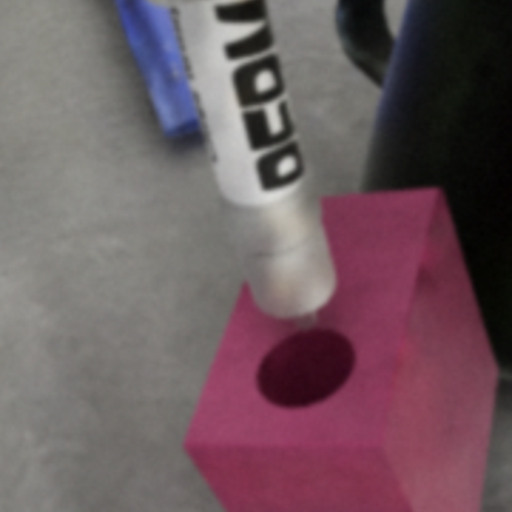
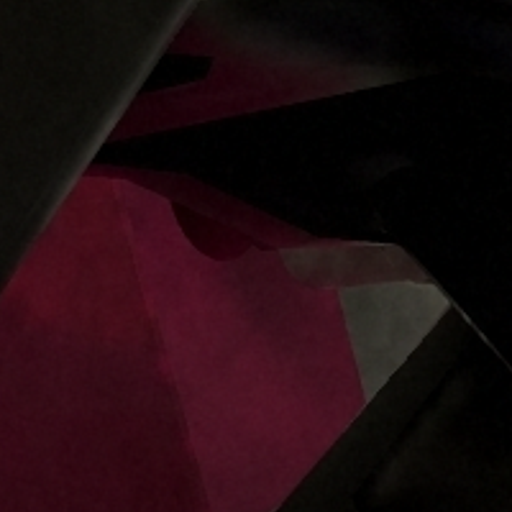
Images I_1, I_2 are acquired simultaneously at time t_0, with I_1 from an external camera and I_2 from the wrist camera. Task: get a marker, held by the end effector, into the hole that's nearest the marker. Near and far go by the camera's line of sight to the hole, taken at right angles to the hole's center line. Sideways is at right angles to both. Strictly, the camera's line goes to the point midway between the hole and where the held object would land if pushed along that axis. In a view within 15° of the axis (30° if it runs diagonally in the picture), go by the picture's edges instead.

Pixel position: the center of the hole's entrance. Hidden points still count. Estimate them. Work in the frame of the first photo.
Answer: (305, 367)

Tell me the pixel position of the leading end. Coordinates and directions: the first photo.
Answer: (307, 327)

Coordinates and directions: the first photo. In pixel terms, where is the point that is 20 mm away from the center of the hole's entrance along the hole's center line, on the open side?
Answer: (254, 258)

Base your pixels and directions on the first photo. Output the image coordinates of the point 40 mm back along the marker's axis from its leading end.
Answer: (235, 79)

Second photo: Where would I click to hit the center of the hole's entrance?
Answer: (216, 184)

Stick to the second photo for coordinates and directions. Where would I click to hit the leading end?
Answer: (252, 235)

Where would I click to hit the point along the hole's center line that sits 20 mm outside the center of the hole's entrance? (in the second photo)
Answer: (399, 148)

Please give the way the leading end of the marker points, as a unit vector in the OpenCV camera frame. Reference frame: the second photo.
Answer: [-0.80, 0.10, 0.60]

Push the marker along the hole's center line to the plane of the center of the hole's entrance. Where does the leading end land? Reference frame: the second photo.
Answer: (232, 238)

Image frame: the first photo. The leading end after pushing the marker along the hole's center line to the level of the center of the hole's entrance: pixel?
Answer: (312, 338)

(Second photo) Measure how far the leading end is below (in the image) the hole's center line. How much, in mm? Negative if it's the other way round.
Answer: +5

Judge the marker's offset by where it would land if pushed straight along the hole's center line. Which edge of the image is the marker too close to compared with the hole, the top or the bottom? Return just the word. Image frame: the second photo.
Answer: bottom

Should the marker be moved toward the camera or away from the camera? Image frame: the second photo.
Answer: toward the camera

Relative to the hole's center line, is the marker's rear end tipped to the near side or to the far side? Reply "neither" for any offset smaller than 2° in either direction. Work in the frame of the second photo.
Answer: near side

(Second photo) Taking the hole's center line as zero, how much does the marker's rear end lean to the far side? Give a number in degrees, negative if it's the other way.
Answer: -5

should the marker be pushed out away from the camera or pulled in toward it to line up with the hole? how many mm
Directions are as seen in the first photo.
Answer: pulled in toward the camera, 5 mm

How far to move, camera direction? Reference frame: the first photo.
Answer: 5 mm toward the camera.
